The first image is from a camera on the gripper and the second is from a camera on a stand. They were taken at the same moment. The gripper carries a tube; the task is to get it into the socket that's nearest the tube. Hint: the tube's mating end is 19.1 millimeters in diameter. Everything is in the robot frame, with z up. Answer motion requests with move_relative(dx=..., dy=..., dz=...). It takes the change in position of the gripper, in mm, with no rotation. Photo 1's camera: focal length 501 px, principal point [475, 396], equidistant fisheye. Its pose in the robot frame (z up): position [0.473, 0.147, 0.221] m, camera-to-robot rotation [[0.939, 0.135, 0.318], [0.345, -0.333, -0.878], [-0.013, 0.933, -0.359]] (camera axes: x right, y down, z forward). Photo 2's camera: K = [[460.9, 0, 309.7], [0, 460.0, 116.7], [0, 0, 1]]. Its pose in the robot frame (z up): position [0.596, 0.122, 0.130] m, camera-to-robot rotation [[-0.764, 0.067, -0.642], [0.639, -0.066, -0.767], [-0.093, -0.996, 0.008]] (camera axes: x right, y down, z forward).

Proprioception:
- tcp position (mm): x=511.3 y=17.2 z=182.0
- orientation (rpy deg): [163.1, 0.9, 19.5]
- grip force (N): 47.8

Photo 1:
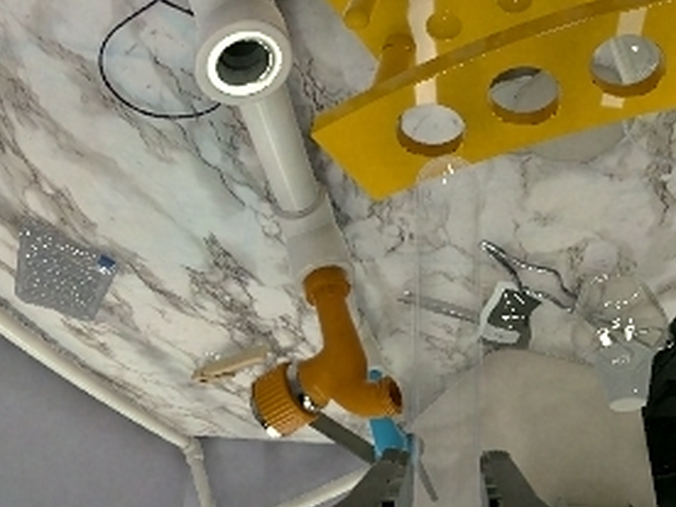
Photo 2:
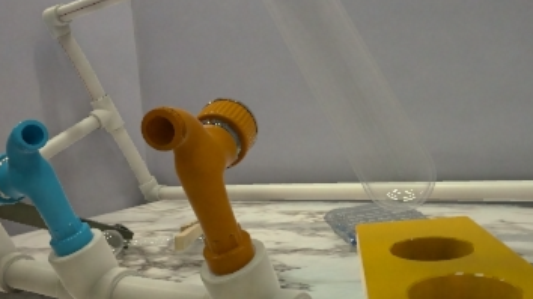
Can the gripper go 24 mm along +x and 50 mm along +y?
move_relative(dx=24.0, dy=50.0, dz=0.0)
